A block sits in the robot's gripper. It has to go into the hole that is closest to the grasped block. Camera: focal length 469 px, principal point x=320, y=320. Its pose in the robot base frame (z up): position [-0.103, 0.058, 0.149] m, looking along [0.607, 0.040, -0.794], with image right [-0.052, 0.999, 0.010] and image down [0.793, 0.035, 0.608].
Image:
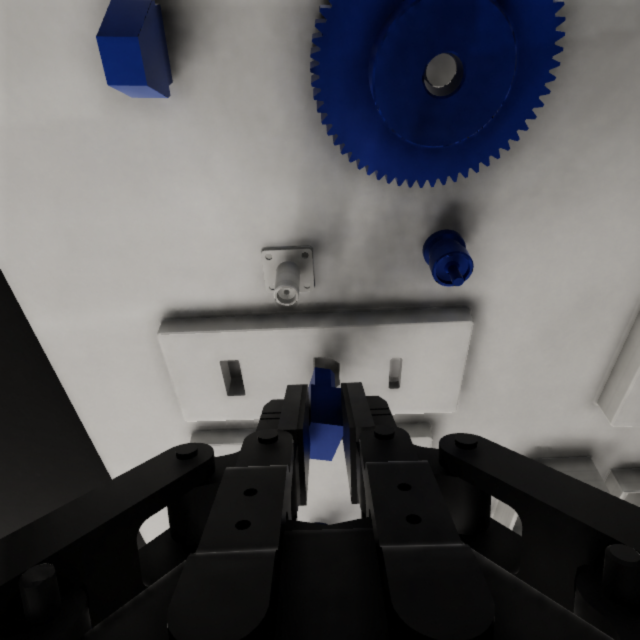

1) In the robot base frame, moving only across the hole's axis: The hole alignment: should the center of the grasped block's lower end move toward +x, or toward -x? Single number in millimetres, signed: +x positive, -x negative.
3
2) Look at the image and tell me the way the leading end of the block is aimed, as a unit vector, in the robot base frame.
[-0.08, -0.01, -1.00]
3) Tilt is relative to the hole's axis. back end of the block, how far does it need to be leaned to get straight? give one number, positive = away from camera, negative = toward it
-4°
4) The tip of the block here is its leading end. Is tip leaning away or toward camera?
toward
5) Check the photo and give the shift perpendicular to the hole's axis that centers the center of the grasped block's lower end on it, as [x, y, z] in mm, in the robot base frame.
[3.0, 2.7, 0.0]
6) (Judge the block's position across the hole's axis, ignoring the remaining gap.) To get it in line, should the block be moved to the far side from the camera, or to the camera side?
To the far side from the camera, 3 mm.
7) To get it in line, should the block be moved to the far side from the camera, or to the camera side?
To the far side from the camera, 3 mm.
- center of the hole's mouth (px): x=326, y=374
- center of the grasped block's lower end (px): x=320, y=383
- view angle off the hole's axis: 44°
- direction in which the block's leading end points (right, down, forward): [-0.02, -0.67, 0.74]
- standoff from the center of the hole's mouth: 8 mm
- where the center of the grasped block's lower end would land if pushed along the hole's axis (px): x=320, y=369
